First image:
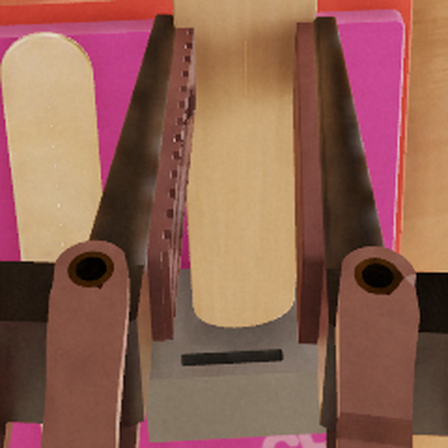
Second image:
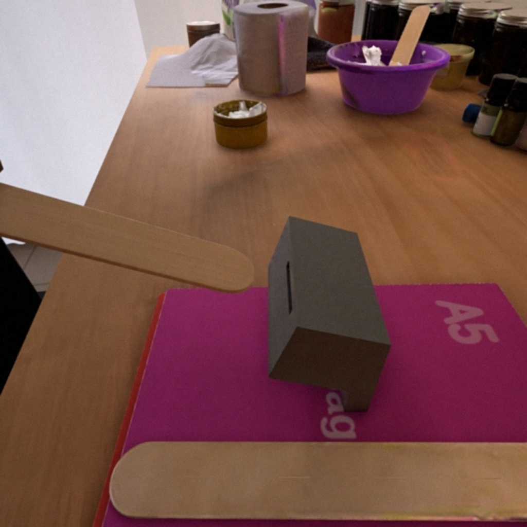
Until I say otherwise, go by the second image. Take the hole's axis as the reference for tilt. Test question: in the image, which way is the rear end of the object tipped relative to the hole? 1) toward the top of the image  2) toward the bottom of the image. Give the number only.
1
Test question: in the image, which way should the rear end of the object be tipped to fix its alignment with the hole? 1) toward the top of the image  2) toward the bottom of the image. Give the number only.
2
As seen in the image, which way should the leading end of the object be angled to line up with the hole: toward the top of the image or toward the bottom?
top
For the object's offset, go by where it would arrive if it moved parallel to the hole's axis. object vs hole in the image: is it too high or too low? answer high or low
high
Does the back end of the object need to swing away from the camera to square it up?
Yes
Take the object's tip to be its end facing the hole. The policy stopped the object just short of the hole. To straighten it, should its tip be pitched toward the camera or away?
Its tip should be pitched toward the camera.
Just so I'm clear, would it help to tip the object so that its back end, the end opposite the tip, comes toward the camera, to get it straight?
No
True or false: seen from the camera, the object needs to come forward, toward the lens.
True
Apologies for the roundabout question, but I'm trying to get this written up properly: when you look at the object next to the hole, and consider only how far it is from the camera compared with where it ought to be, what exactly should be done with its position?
Move it closer to the camera
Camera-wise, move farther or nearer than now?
Nearer
